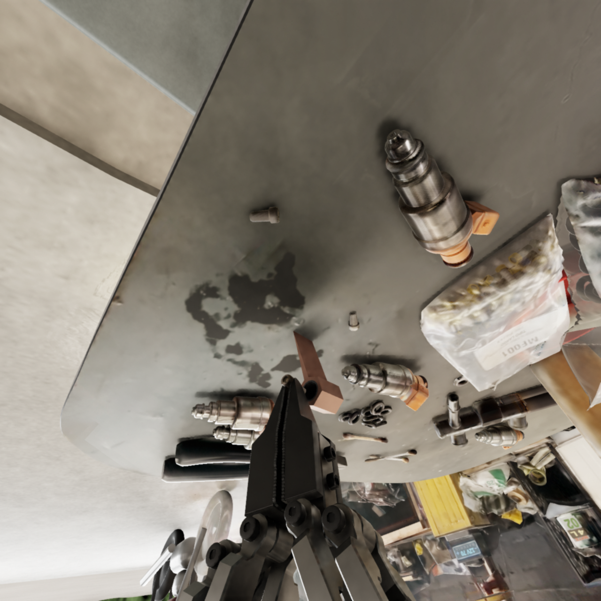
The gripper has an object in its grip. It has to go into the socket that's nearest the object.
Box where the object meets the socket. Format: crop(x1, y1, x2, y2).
crop(240, 340, 340, 440)
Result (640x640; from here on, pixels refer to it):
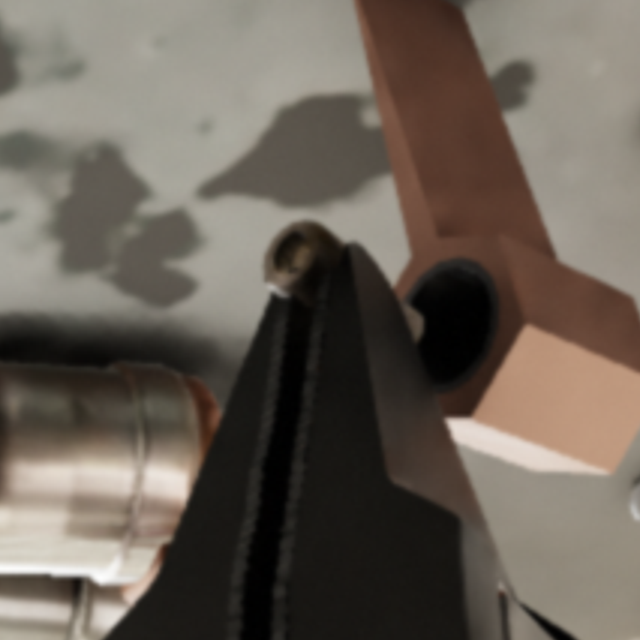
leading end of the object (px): [410, 334]
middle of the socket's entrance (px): [445, 325]
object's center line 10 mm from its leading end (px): [332, 281]
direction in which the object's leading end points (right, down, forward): [0.62, 0.58, 0.53]
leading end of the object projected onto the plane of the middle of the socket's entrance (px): [430, 342]
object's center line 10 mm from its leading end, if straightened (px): [325, 300]
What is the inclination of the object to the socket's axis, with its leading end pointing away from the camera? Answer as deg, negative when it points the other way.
-1.7
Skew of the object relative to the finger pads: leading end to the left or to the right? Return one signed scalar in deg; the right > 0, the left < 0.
7.5
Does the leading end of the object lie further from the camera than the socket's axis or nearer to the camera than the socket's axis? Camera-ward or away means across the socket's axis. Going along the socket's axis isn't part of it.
further
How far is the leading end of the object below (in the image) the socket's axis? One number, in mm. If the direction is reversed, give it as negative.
1.7
